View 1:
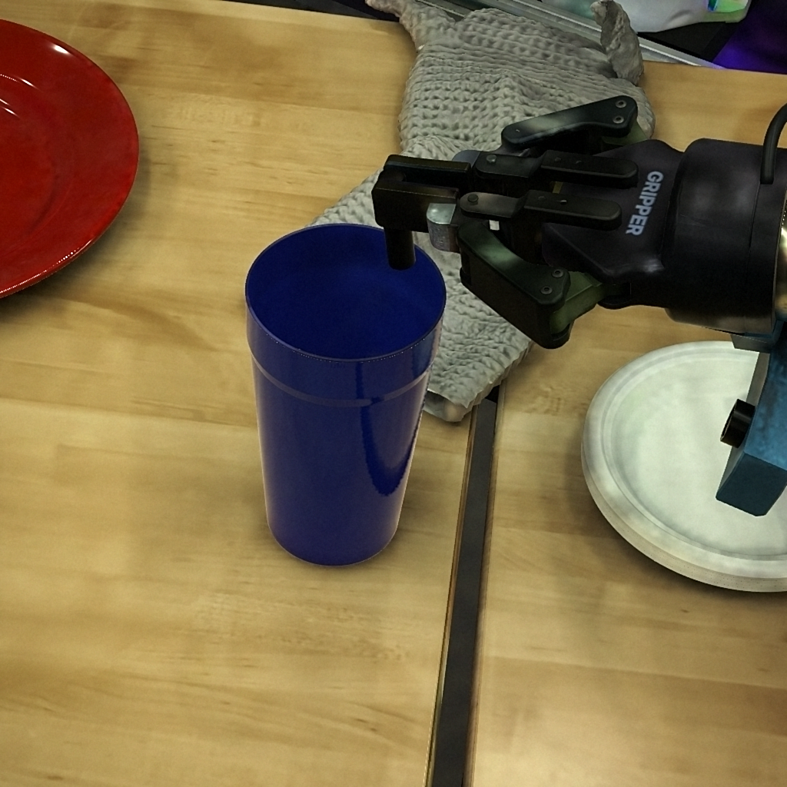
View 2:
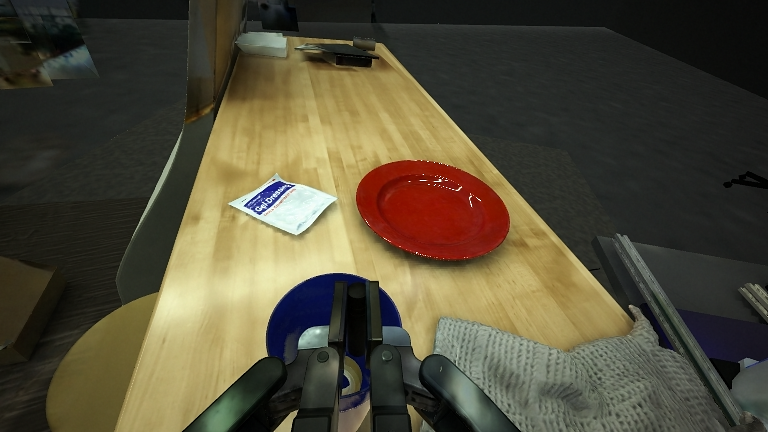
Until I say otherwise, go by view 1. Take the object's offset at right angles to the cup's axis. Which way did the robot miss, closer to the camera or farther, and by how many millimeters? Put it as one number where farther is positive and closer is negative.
+7.2 mm
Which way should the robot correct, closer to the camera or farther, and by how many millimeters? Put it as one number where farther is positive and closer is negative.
-7.2 mm
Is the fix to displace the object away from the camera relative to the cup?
No
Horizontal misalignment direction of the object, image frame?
right
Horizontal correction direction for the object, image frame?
left
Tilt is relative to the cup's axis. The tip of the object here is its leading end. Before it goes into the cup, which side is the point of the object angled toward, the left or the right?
It's angled toward the right.
